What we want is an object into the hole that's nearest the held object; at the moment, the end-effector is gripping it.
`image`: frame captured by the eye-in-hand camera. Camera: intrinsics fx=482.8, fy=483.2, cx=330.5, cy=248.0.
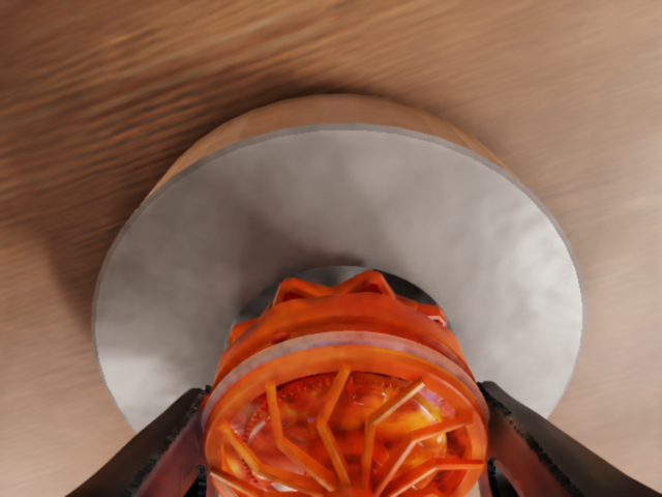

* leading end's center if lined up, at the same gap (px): [341, 376]
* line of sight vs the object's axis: 43.5°
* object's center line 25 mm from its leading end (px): [346, 465]
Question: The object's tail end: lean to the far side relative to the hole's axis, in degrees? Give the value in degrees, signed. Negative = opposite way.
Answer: 1.3
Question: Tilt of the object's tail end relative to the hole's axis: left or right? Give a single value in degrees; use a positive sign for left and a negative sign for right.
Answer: 0.5
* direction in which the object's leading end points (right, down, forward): [-0.01, -0.50, 0.87]
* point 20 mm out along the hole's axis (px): [344, 438]
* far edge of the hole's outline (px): [345, 444]
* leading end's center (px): [341, 363]
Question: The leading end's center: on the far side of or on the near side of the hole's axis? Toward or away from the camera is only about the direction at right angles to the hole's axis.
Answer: near side
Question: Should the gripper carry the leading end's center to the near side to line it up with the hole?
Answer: no
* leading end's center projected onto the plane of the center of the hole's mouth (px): [340, 352]
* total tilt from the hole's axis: 1.4°
